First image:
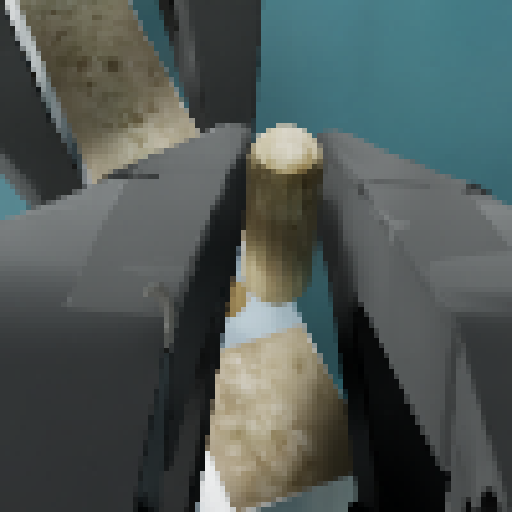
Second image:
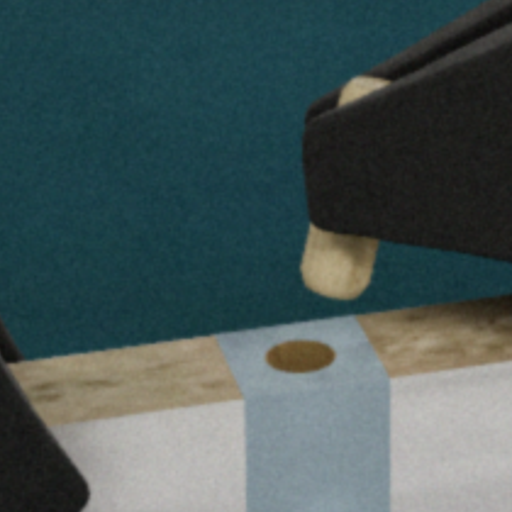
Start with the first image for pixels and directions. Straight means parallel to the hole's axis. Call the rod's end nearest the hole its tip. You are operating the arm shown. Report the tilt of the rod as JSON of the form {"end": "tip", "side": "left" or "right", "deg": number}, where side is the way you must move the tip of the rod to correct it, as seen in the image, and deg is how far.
{"end": "tip", "side": "right", "deg": 7}

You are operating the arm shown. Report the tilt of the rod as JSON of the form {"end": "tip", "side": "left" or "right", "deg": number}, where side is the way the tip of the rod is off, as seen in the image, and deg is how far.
{"end": "tip", "side": "left", "deg": 7}

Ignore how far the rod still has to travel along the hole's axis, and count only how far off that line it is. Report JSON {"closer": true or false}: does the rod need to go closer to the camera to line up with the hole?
{"closer": false}

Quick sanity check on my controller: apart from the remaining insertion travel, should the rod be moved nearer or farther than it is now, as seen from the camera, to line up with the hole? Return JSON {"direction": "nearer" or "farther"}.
{"direction": "farther"}

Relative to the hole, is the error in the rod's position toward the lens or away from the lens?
Toward the lens

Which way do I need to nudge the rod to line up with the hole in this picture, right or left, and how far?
Left, 7.4 mm

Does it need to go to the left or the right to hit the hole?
left

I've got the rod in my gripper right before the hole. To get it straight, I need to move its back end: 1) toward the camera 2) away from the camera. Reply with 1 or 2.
2

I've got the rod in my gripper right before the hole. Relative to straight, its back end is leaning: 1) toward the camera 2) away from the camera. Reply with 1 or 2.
1
